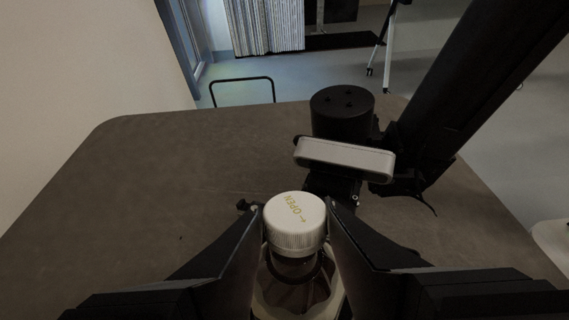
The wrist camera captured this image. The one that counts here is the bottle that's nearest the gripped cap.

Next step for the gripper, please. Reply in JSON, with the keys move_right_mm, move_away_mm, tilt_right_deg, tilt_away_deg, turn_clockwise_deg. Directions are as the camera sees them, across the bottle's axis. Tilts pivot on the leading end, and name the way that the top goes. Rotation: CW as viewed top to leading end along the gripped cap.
{"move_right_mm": -1.6, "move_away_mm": -1.8, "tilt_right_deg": 0, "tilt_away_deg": -14, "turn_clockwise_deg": 0}
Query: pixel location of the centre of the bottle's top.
x=293, y=241
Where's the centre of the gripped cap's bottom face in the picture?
x=295, y=232
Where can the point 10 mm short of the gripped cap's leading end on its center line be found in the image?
x=295, y=217
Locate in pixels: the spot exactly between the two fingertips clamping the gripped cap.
x=294, y=209
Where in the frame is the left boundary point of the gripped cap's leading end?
x=265, y=234
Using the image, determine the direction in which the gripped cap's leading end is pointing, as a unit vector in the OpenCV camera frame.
[0.06, 0.87, 0.48]
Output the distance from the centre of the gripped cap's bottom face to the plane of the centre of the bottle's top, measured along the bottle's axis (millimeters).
5.5
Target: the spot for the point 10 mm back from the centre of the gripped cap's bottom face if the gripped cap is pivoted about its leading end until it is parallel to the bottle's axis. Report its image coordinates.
x=295, y=221
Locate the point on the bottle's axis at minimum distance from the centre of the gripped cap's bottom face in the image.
x=292, y=236
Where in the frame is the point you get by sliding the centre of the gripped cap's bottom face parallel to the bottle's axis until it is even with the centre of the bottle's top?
x=296, y=238
